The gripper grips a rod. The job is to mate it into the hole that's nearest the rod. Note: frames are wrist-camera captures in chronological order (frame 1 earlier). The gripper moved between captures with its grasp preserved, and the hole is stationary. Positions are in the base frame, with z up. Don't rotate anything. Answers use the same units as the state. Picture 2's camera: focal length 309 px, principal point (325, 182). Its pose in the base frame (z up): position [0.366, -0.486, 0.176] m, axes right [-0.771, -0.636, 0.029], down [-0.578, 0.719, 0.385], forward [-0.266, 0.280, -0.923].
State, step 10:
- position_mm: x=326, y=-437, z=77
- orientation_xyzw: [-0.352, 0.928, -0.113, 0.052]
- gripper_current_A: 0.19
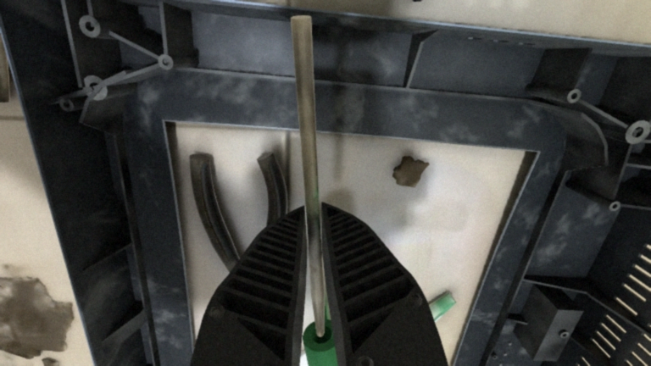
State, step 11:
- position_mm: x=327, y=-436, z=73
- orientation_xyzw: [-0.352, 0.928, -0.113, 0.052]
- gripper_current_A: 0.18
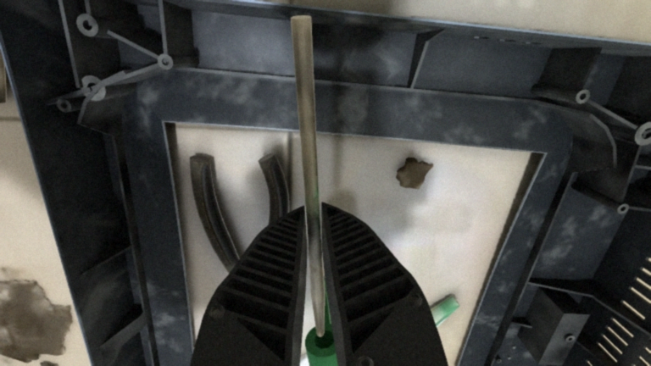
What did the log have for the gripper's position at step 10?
x=326, y=-437, z=77

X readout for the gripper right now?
327
